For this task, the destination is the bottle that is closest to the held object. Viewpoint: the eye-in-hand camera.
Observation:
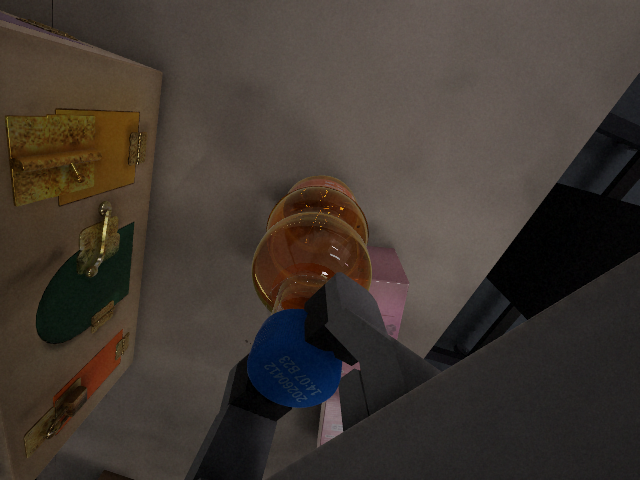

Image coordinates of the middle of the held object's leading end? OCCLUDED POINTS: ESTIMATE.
(300, 341)
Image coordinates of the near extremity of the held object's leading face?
(305, 308)
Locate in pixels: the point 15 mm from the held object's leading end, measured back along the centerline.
(291, 380)
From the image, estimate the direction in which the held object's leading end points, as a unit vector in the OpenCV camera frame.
[0.11, -0.39, 0.91]
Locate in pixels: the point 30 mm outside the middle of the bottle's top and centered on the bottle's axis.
(295, 382)
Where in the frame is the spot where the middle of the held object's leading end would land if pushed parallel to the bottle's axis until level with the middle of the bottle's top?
(305, 311)
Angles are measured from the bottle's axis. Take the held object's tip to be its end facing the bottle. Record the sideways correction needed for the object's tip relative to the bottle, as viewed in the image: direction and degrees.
Left, 3°
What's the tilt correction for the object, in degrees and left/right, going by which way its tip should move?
3° left
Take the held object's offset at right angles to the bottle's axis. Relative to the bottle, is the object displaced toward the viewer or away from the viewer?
Toward the viewer
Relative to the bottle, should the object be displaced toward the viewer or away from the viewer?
Away from the viewer
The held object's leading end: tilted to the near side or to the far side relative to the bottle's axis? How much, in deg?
Near side, 1°
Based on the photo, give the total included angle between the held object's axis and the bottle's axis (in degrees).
3°
